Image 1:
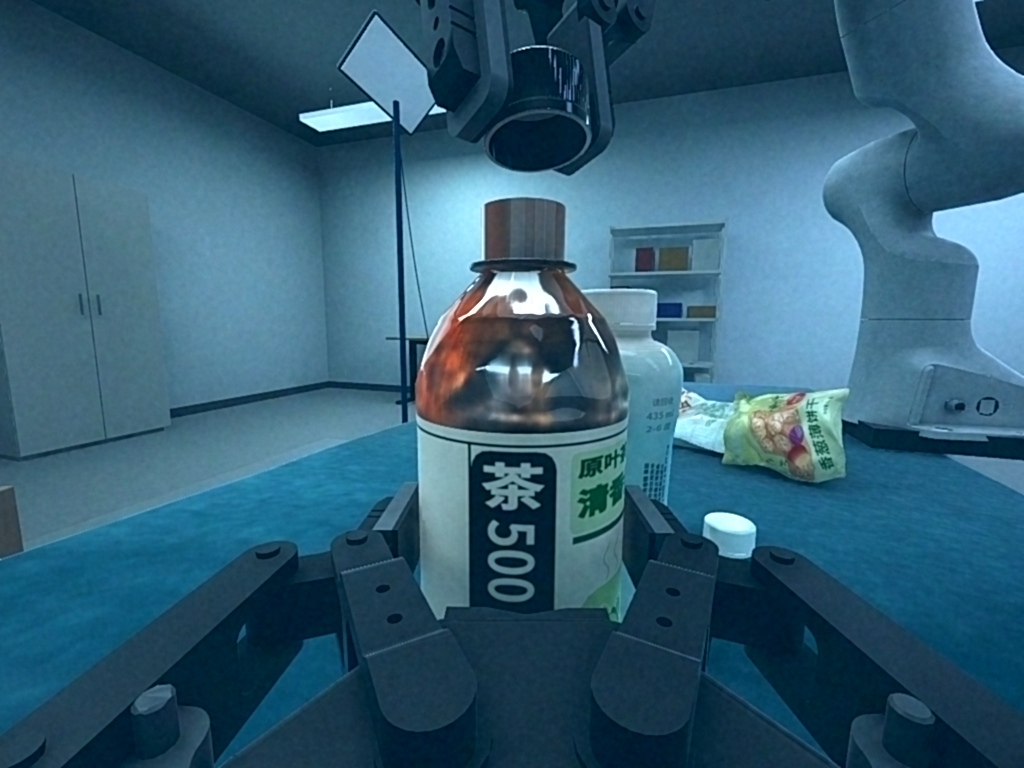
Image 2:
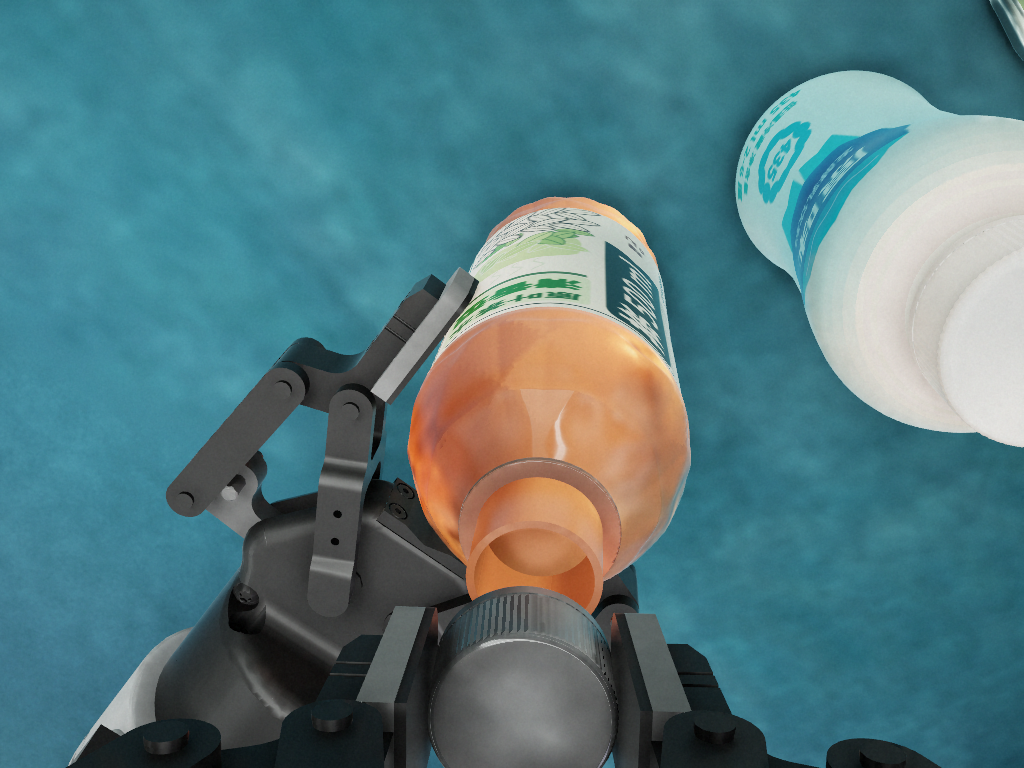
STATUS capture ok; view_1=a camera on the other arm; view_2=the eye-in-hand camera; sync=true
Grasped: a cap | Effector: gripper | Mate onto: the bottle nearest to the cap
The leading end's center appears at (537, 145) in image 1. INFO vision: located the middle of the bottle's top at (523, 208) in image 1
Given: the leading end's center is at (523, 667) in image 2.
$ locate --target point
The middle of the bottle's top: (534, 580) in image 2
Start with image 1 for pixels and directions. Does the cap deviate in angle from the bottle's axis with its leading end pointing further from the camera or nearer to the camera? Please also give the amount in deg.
Nearer, 10 degrees
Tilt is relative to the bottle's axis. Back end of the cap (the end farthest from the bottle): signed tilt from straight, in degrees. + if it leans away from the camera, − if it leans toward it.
10°
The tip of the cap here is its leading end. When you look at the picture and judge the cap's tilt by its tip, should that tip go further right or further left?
The tip should go further left.
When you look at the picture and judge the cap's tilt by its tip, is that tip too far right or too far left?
The tip is too far right.
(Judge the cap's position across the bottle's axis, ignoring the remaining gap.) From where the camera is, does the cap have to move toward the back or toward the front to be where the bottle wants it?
back
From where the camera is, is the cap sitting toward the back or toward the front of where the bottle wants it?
front
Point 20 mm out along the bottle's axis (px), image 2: (527, 650)
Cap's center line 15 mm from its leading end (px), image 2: (522, 715)
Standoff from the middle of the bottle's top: 15.6 mm
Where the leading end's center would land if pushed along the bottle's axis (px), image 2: (529, 612)
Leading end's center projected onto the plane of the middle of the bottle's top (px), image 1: (536, 203)
